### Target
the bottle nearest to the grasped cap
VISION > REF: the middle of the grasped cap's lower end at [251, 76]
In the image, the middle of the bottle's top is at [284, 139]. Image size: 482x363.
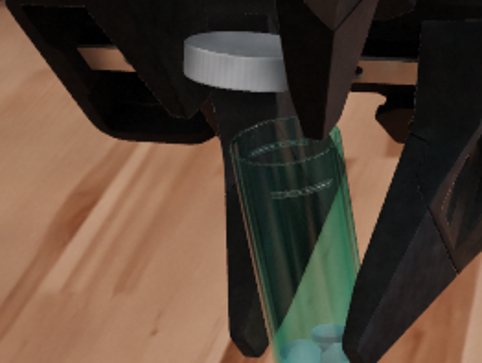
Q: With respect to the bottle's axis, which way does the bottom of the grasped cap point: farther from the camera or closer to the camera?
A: Closer
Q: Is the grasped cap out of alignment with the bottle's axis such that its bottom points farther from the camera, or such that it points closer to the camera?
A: Closer
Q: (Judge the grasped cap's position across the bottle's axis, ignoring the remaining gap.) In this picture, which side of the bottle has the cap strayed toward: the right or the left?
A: It has strayed toward the left.
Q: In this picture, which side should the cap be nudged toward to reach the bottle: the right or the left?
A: It should be nudged toward the right.
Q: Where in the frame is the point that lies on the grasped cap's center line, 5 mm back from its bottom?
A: [252, 52]
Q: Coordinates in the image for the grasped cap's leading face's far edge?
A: [247, 63]
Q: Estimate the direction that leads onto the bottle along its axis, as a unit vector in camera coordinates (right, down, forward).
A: [0.05, 0.86, 0.52]
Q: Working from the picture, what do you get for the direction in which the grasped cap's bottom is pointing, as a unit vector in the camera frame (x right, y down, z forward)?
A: [-0.11, 0.94, 0.32]
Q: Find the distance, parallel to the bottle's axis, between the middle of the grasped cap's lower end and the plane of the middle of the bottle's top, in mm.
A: 14.1 mm
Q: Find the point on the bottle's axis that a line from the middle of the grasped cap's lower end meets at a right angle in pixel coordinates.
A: [274, 75]
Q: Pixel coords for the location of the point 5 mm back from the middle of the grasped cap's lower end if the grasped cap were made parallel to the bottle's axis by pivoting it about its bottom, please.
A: [247, 53]
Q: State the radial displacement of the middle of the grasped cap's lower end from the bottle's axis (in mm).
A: 4.5 mm
